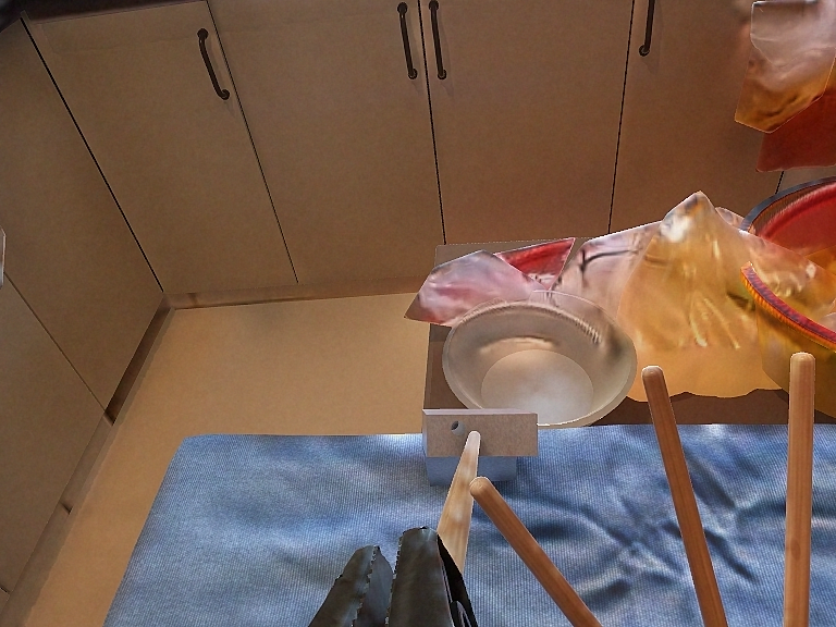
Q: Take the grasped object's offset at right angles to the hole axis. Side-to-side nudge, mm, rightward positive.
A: -7.3 mm
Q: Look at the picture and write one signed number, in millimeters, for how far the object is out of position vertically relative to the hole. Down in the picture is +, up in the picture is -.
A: +3.8 mm
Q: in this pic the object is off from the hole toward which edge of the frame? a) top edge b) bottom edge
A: b
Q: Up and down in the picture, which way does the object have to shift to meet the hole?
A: Up
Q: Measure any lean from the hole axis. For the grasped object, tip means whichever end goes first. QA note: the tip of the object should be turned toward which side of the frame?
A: Left
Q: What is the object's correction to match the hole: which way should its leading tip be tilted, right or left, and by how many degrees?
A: Left, 9 degrees
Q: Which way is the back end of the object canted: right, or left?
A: It's canted left.
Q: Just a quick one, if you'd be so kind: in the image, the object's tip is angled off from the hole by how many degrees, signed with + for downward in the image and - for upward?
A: -4°
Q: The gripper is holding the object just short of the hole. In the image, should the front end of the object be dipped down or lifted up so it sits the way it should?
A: down
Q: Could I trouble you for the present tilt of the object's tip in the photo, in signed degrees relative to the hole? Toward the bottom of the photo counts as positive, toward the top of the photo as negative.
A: -4°
